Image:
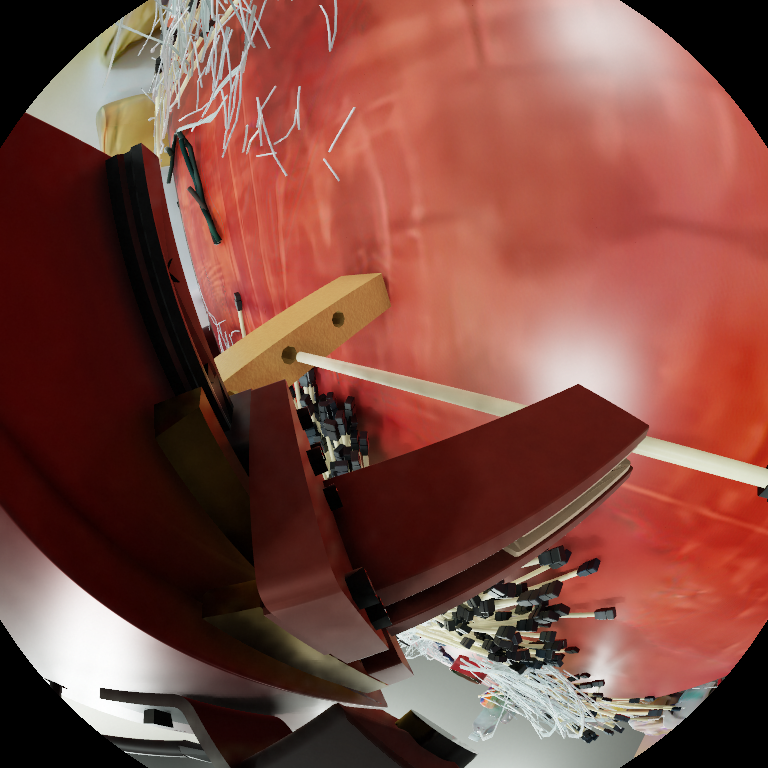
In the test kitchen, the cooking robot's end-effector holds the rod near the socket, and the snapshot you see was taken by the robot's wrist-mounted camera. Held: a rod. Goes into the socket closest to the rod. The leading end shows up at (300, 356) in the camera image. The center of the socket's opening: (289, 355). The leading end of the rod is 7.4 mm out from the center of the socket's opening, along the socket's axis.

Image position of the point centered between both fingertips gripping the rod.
(603, 431)

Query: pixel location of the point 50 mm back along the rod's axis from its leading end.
(379, 376)

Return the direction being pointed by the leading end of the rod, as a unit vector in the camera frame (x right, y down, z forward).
[-0.75, -0.20, 0.63]

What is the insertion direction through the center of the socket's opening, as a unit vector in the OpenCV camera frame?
[-0.76, -0.18, 0.63]

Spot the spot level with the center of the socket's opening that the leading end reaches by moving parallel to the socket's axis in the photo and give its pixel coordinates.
(292, 355)

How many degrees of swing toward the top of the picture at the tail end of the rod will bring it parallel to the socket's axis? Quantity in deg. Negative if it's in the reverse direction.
1

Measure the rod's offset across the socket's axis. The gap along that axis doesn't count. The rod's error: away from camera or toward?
Away from the camera.

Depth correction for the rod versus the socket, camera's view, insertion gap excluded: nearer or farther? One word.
nearer

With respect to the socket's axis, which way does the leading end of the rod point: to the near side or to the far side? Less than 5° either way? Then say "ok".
ok
